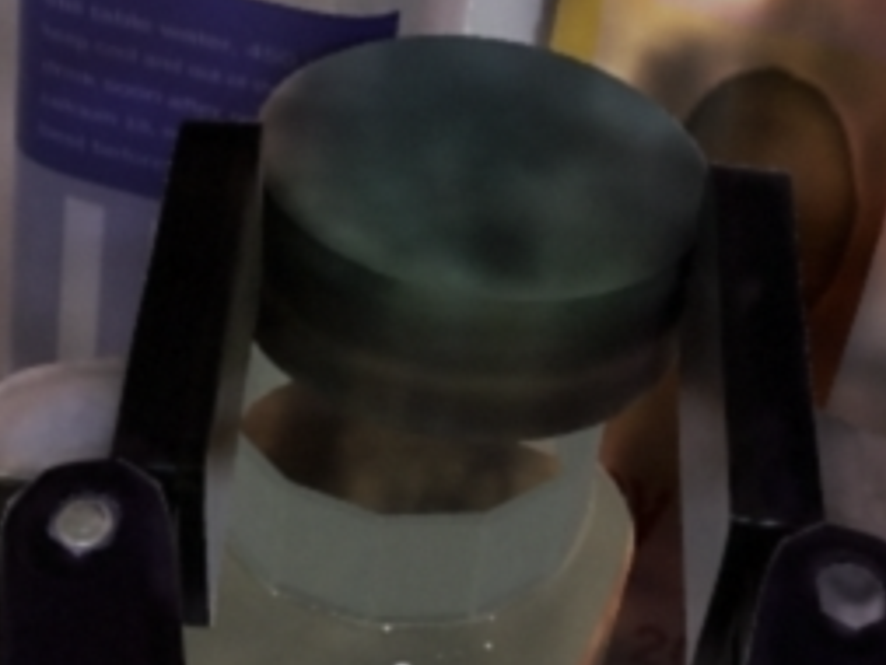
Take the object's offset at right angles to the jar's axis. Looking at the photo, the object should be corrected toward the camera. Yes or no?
Yes
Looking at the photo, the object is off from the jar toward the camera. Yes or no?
No
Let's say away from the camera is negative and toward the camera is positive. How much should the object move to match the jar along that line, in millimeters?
+3.3 mm
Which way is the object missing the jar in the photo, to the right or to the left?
It's missing it to the right.
